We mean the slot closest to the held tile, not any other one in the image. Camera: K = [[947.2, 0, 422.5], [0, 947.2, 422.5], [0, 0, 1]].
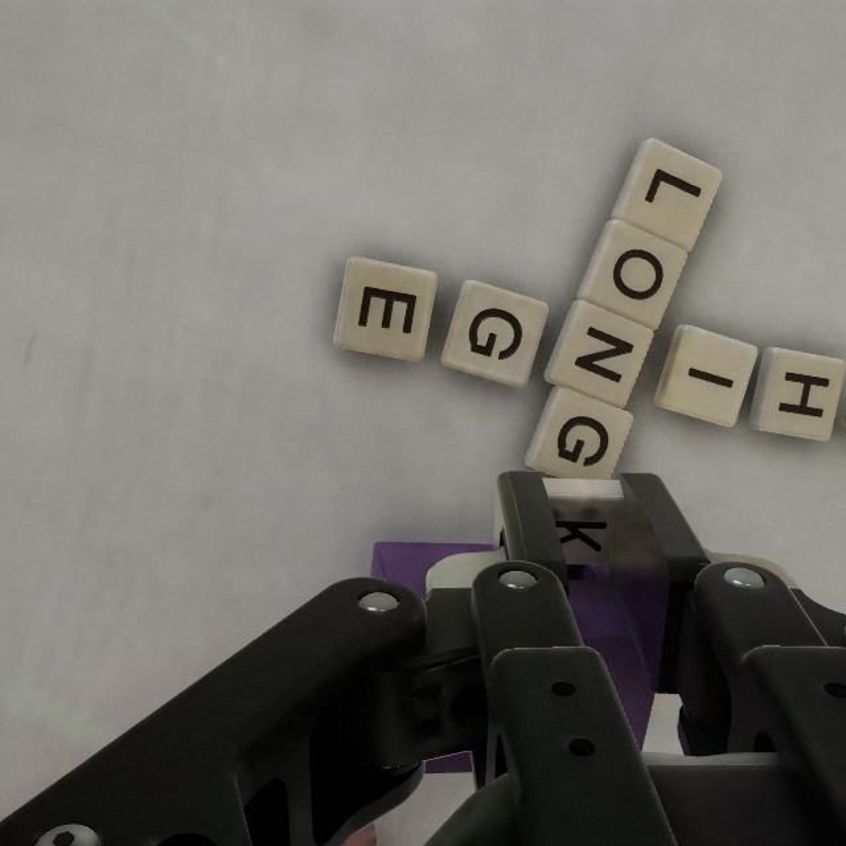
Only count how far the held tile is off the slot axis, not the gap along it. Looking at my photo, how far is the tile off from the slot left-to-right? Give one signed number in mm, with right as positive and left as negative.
+5 mm
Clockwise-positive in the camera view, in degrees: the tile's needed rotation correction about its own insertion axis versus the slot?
-10°
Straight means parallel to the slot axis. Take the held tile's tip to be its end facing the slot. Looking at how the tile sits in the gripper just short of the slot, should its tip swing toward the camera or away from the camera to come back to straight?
Its tip should swing 26° toward the camera.
